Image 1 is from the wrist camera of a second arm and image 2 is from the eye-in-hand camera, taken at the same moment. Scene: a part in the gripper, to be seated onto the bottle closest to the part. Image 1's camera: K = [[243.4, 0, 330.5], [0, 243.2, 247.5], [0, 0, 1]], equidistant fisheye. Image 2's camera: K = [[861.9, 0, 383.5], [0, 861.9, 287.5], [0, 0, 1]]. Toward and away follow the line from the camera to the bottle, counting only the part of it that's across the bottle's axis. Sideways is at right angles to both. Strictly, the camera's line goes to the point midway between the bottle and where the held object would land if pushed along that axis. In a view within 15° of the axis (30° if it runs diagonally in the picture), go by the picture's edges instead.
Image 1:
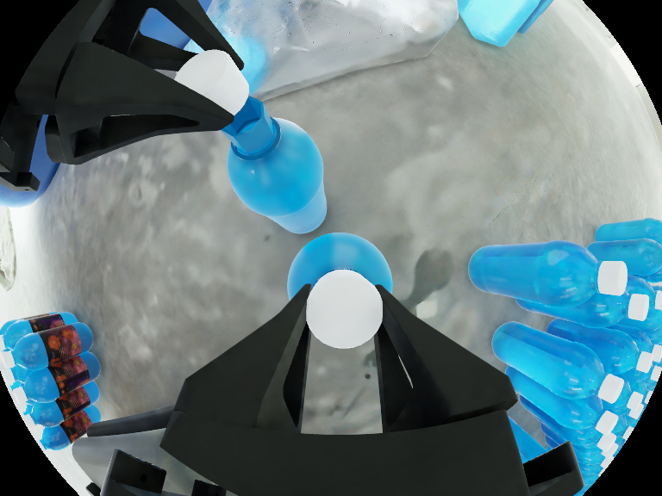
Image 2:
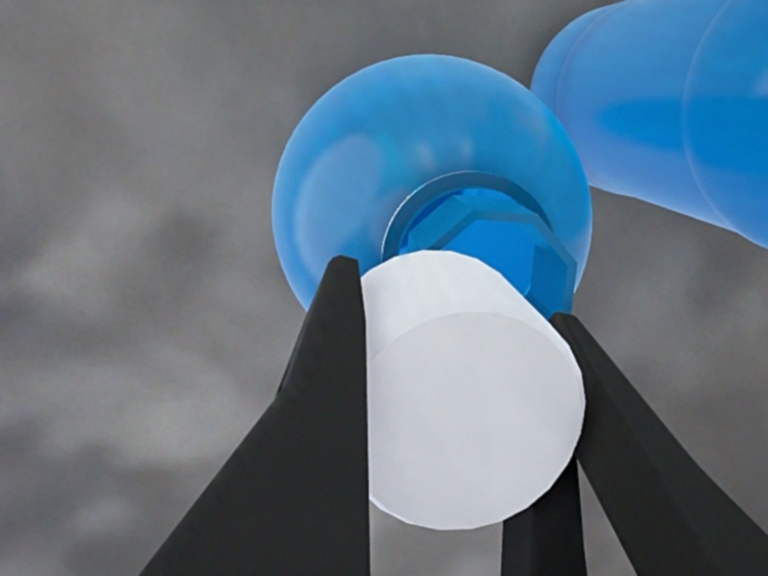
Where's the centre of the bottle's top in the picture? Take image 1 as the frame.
(241,115)
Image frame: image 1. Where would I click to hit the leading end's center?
(221,98)
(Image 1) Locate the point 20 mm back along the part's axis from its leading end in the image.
(202,78)
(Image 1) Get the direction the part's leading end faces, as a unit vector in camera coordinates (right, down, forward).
[0.06, -0.05, 1.00]
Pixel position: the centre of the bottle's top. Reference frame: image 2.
(497,289)
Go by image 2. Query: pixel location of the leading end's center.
(428,352)
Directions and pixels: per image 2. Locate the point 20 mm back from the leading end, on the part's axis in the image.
(459,410)
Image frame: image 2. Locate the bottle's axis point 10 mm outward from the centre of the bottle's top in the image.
(511,304)
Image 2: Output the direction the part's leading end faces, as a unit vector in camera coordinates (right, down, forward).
[-0.14, -0.28, 0.95]
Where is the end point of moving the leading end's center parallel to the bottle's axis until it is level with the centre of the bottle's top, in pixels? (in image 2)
(423,340)
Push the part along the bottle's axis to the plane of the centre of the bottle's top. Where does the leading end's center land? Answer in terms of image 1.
(226,104)
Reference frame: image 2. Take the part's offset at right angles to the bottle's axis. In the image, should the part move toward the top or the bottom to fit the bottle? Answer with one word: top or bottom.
top
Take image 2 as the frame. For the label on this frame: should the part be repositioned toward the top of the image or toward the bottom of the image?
Top
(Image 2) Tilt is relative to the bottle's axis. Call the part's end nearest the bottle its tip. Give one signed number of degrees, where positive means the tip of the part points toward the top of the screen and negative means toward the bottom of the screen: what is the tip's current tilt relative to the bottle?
4
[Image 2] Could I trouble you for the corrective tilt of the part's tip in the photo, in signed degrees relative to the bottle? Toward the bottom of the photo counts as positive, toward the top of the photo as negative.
+4°
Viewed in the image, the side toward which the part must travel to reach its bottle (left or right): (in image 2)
Right
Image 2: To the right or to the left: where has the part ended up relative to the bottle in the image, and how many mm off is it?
To the left, 11.1 mm
